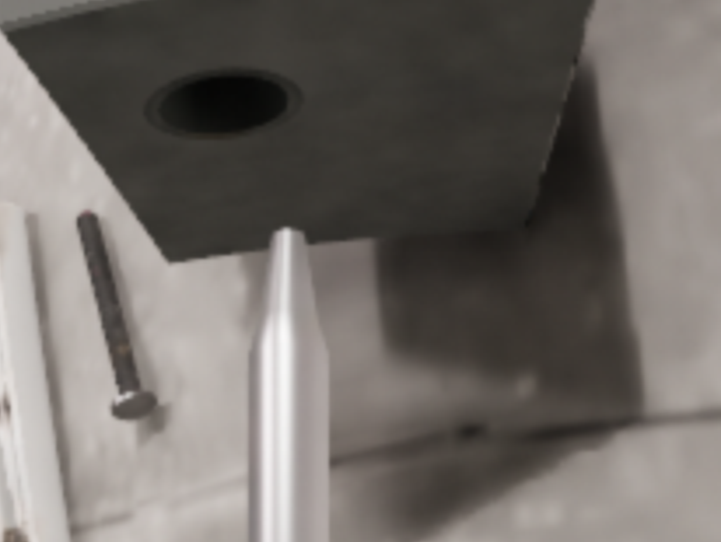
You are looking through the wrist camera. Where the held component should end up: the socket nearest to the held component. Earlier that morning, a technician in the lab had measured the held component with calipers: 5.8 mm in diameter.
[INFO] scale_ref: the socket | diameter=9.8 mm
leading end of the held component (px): (288, 235)
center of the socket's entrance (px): (223, 105)
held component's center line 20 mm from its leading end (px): (288, 484)
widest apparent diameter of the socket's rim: 130 px
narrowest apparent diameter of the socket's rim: 57 px
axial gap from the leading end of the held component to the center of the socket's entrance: 12 mm
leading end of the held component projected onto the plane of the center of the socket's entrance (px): (273, 102)
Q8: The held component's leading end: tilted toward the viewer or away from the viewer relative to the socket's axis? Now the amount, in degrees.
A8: away, 2°
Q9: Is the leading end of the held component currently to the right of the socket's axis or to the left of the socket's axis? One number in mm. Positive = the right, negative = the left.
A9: 4
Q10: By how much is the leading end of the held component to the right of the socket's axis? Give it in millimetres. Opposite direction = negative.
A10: 4
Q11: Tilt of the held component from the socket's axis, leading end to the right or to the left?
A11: right
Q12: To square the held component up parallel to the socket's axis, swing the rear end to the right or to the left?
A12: right
